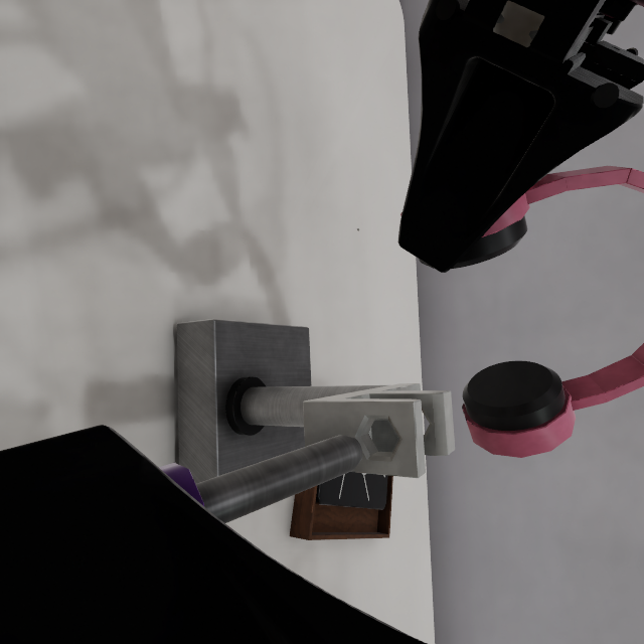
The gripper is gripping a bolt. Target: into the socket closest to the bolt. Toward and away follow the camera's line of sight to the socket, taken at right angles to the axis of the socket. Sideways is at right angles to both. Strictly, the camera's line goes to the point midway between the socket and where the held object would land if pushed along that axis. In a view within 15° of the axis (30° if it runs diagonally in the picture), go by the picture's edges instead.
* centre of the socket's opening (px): (377, 437)
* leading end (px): (354, 449)
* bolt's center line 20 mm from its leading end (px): (278, 478)
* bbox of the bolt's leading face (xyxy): [344, 434, 365, 464]
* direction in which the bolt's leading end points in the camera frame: [0.79, -0.10, 0.61]
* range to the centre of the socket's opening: 11.4 cm
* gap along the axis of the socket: 13.5 mm
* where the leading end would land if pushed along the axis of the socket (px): (378, 438)
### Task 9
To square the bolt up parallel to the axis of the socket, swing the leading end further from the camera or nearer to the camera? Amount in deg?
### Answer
23° further
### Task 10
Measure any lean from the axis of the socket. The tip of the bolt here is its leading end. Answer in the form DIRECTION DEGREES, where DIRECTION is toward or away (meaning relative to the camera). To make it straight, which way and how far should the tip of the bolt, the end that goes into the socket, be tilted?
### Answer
away 23
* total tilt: 24°
